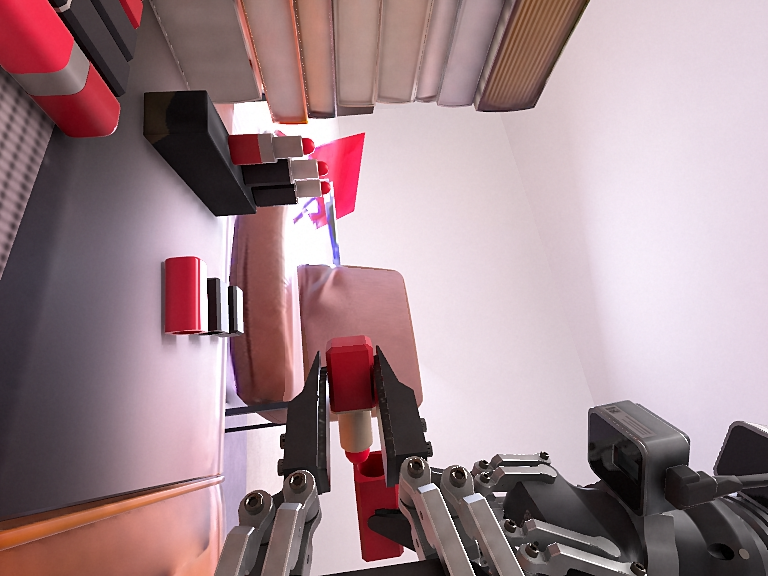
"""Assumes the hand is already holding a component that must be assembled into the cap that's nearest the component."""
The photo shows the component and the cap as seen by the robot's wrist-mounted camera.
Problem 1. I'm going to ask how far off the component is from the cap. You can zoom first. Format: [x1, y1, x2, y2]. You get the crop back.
[290, 380, 420, 510]
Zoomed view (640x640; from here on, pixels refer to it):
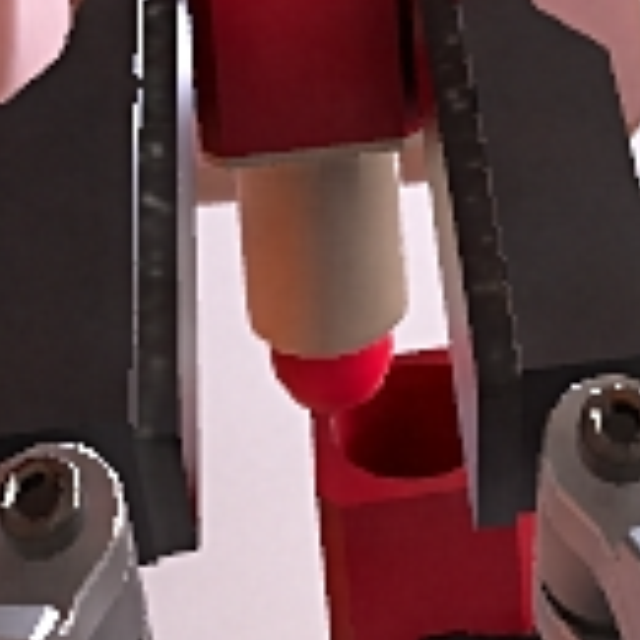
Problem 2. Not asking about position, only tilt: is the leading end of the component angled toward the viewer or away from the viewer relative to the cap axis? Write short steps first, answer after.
If it were straight, the component would be seen about 53° from end-on
It's seen about 57° from end-on
Its rear end leans 57 - 53 = 4° away from the viewer, so its leading end points toward the viewer
Answer: Toward
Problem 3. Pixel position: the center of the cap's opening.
[417, 418]
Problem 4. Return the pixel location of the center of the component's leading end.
[335, 397]
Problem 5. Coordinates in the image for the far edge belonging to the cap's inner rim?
[410, 363]
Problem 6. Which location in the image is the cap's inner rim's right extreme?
[502, 407]
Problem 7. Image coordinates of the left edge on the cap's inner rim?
[331, 430]
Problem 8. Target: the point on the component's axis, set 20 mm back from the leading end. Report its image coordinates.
[320, 204]
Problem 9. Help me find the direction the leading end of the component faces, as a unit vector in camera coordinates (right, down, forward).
[0.06, 0.99, 0.15]
